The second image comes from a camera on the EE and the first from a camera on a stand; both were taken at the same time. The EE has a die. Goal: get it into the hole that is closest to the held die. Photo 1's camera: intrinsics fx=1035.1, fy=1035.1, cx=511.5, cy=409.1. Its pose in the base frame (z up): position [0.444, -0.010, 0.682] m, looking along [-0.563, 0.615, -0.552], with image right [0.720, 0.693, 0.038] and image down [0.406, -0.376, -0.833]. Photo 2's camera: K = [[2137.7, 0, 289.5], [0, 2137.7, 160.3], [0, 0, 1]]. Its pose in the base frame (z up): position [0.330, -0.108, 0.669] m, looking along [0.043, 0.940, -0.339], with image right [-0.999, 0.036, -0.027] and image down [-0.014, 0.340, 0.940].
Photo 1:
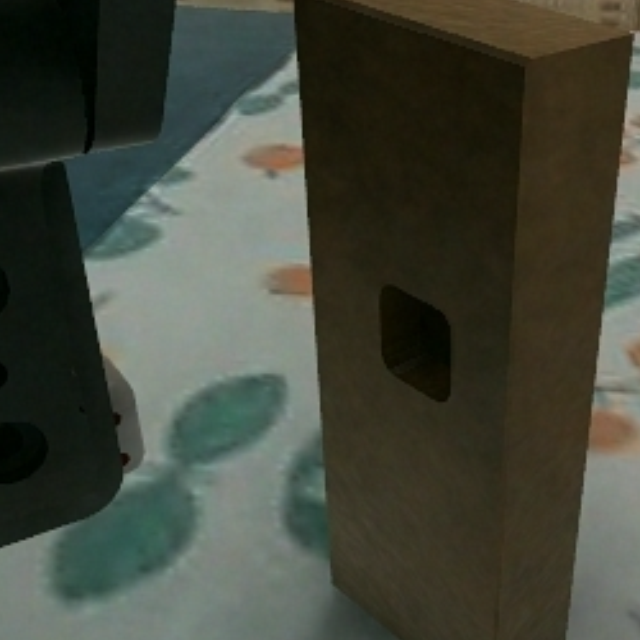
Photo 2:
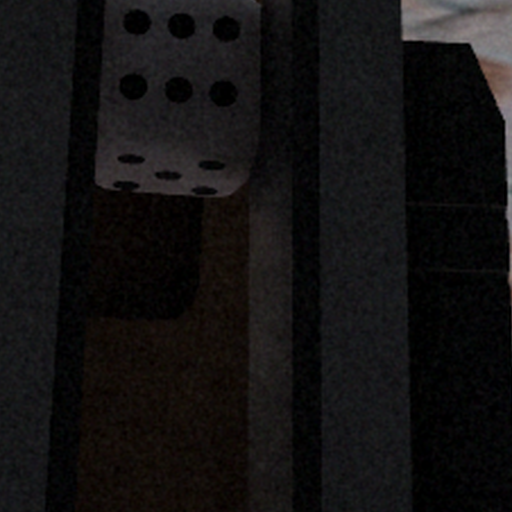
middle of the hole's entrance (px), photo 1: [414, 344]
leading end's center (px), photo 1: [128, 405]
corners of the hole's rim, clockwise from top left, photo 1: [378, 277], [452, 317], [450, 410], [381, 368]
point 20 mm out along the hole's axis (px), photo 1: [291, 399]
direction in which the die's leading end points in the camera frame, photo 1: [0.80, -0.30, 0.51]
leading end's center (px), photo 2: [165, 122]
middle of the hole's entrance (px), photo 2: [119, 239]
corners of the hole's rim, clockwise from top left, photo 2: [45, 160], [205, 165], [196, 320], [31, 315]
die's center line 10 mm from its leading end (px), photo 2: [177, 70]
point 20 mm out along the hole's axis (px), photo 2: [91, 161]
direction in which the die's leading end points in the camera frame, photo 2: [-0.13, 0.33, 0.93]
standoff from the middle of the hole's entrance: 36.9 mm
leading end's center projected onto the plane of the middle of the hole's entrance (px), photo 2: [204, 274]
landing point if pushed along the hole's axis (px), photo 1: [377, 304]
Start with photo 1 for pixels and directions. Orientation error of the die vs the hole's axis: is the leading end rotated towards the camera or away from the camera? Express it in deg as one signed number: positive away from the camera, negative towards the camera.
-8
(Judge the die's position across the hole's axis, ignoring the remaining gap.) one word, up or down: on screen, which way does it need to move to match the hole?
down
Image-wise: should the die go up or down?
Down
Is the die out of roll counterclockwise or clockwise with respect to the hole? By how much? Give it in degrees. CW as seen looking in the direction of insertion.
counterclockwise, 1 degree
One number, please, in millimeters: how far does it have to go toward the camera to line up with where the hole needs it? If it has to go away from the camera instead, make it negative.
+4.3 mm
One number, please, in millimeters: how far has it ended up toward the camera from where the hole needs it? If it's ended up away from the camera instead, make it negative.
-4.3 mm
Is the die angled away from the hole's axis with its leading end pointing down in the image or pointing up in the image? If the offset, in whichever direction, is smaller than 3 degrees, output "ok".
down
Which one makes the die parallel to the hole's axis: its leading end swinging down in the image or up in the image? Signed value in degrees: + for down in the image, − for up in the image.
-6
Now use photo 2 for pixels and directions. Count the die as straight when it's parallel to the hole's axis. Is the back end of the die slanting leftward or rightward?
It slants rightward.
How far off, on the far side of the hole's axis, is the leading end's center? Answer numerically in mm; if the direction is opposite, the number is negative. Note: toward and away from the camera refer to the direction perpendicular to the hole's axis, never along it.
-5.3
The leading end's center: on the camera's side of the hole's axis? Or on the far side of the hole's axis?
camera's side
